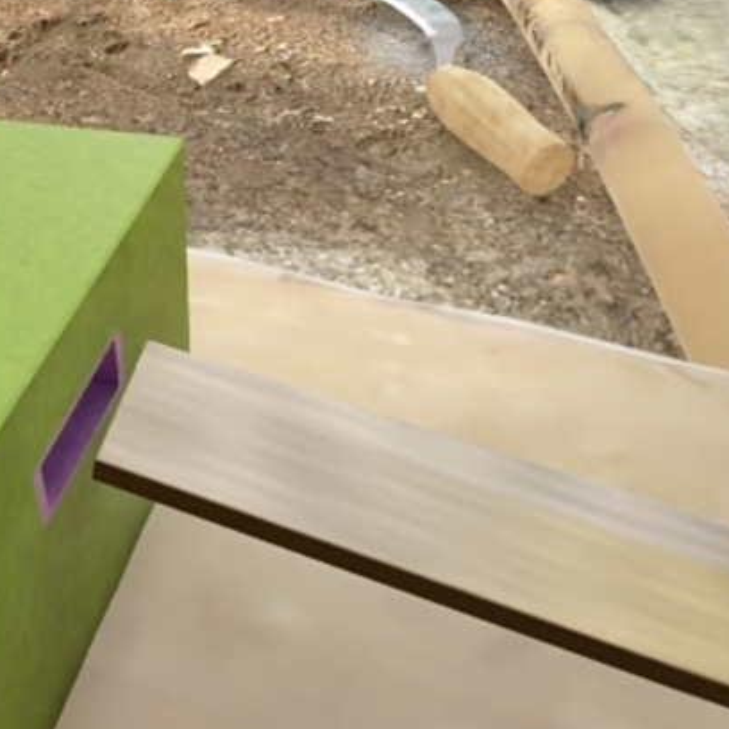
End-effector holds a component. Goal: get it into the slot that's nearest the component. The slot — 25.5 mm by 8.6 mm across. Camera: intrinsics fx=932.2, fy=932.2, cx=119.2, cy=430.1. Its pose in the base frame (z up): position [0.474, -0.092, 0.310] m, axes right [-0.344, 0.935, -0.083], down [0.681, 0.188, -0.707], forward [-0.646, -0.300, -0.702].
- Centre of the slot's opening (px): (83, 422)
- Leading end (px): (120, 406)
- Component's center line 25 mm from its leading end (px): (308, 470)
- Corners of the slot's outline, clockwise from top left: (114, 338), (119, 385), (49, 513), (40, 466)
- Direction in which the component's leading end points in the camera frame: [-0.94, -0.32, 0.10]
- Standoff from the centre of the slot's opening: 5.5 mm
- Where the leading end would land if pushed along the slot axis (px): (80, 399)
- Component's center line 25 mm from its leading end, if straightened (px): (315, 444)
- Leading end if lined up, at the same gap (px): (122, 430)
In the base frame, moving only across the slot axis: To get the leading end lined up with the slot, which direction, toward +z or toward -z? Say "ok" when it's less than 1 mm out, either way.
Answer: -z
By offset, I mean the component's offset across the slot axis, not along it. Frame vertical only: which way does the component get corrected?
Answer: Toward the bottom
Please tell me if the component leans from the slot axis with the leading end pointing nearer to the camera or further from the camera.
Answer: Nearer
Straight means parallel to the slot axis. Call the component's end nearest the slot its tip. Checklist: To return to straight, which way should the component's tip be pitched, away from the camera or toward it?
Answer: The tip should be pitched 11° away from the camera.
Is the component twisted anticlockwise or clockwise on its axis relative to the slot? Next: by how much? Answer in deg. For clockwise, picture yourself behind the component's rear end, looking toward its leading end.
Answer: Anticlockwise, 5°
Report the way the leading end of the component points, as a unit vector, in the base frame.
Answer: [0.04, -0.97, 0.23]
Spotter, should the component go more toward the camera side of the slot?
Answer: No
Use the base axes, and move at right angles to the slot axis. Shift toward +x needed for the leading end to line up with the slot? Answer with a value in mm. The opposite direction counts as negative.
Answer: 0.2
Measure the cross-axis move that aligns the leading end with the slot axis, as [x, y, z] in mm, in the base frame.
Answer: [0.2, 0.0, -4.1]
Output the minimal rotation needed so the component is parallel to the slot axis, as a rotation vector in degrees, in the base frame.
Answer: [13, 0, -2]
